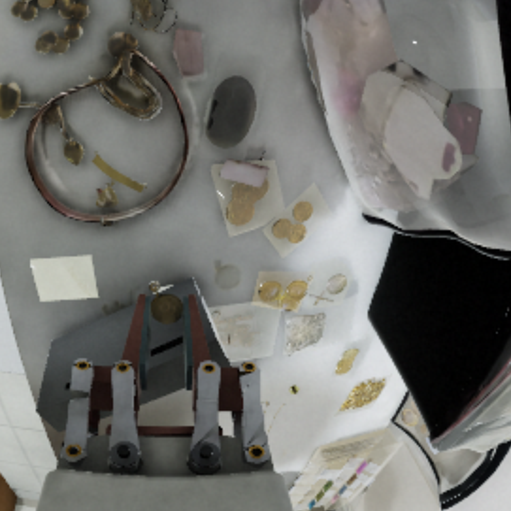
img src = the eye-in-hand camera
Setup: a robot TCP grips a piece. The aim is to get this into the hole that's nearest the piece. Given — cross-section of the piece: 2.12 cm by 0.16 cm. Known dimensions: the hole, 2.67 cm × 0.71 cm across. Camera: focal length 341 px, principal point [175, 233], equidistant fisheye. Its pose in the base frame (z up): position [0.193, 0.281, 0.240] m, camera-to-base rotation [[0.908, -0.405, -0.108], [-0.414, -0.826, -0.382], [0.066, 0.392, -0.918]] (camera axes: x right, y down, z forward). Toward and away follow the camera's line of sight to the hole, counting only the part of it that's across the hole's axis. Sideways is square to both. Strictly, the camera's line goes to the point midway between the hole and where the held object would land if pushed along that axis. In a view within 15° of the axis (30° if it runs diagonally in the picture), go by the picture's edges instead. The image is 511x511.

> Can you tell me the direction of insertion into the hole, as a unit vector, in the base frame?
[0.00, -1.00, 0.00]
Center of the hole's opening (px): [168, 345]
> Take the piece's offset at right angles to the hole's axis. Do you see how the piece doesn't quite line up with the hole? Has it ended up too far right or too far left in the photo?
It's ended up too far right.
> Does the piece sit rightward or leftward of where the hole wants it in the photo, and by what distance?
Rightward, 11.0 mm
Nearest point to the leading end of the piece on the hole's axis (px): [160, 332]
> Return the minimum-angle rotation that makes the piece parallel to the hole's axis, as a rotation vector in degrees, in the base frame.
[8, 0, 0]
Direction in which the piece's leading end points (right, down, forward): [0.42, 0.87, 0.26]
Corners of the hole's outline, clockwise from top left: [149, 350], [185, 334], [187, 340], [150, 357]
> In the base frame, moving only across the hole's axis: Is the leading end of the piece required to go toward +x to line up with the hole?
No
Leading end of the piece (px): [174, 322]
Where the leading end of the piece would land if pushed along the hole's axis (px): [181, 335]
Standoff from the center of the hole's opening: 12.3 mm
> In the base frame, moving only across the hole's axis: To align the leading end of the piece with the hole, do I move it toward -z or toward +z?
+z
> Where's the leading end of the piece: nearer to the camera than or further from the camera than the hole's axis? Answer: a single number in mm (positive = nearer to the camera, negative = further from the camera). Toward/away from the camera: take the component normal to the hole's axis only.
-1.6
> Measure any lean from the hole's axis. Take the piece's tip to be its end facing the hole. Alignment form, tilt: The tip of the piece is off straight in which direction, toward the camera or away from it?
The tip is off straight by 7.1° toward the camera.
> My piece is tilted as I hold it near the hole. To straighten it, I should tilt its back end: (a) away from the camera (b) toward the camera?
b
